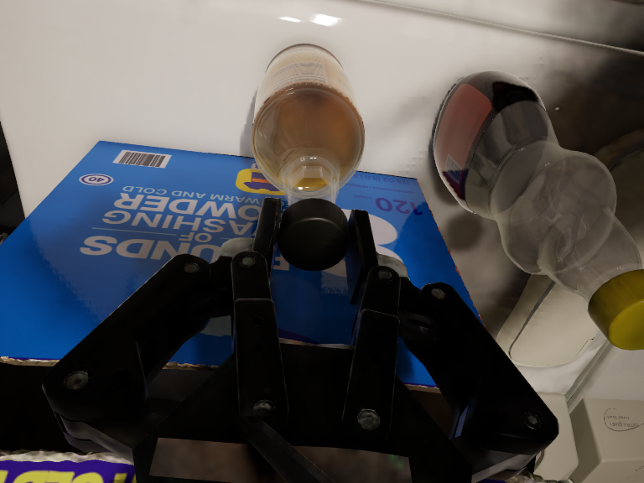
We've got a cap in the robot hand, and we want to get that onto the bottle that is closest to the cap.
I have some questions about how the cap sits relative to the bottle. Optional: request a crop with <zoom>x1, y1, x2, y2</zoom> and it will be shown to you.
<zoom>250, 140, 370, 260</zoom>
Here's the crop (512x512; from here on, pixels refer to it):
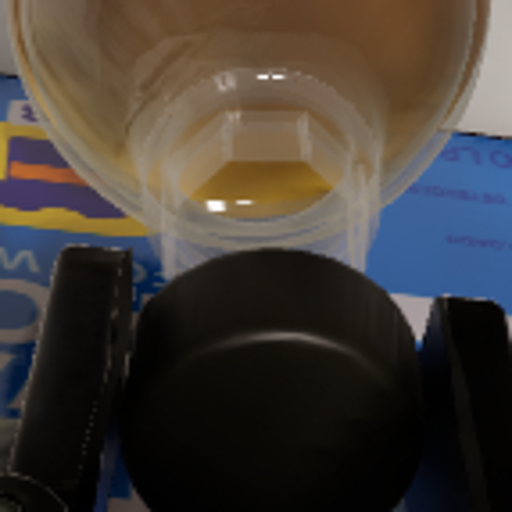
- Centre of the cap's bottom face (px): (271, 372)
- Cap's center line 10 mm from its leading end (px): (272, 432)
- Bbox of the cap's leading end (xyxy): [122, 246, 418, 486]
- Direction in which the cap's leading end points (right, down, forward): [-0.03, -0.61, 0.79]
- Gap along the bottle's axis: 26.4 mm
